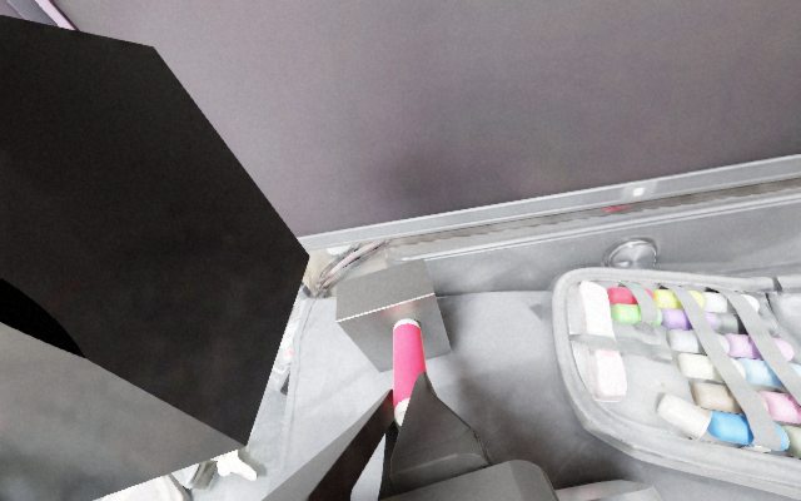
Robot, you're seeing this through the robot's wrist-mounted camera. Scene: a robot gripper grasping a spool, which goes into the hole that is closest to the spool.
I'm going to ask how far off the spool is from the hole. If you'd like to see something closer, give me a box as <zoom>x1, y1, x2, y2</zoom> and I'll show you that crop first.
<zoom>320, 280, 470, 430</zoom>
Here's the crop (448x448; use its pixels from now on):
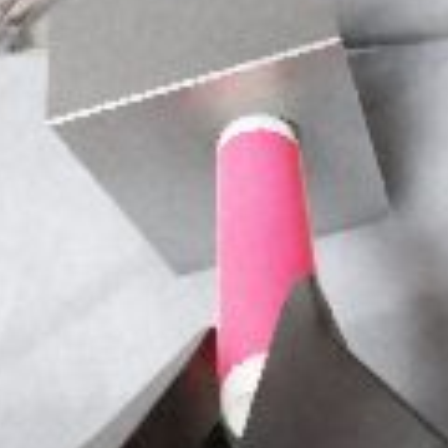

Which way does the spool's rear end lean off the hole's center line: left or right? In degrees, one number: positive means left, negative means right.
4

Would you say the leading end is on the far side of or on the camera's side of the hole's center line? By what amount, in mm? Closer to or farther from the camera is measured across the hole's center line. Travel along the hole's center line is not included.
Camera's side, 8.4 mm

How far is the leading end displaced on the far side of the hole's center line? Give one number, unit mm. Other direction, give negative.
-8.4

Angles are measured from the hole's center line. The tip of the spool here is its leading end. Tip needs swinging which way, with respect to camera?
Toward the camera.

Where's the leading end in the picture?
(257, 144)

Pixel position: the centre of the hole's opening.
(258, 142)

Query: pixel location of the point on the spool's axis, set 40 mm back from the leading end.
(270, 311)

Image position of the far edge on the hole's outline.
(262, 165)

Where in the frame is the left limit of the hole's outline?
(213, 151)

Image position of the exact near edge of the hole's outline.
(254, 118)

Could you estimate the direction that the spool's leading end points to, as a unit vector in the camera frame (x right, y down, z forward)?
[-0.03, -0.45, 0.89]

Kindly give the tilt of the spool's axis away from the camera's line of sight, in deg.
43°

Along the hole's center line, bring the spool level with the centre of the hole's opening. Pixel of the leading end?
(253, 123)

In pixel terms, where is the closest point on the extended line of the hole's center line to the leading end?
(262, 163)
